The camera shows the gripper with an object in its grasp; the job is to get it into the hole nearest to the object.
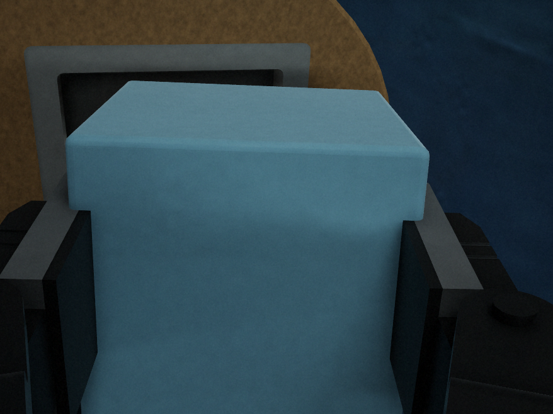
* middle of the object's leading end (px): (251, 206)
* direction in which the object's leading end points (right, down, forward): [-0.05, -0.35, 0.94]
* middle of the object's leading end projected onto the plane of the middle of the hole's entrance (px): (228, 135)
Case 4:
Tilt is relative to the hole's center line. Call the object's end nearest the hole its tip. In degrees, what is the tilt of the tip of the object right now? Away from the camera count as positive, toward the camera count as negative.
+16°
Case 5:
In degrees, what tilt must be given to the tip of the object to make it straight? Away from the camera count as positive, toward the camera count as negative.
-16°
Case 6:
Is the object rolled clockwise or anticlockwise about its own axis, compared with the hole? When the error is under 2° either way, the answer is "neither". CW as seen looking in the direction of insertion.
neither
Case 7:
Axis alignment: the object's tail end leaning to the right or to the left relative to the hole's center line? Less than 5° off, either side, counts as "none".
left
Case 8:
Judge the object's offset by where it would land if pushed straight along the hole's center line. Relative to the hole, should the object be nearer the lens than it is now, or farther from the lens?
Farther
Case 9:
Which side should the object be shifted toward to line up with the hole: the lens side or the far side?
the far side
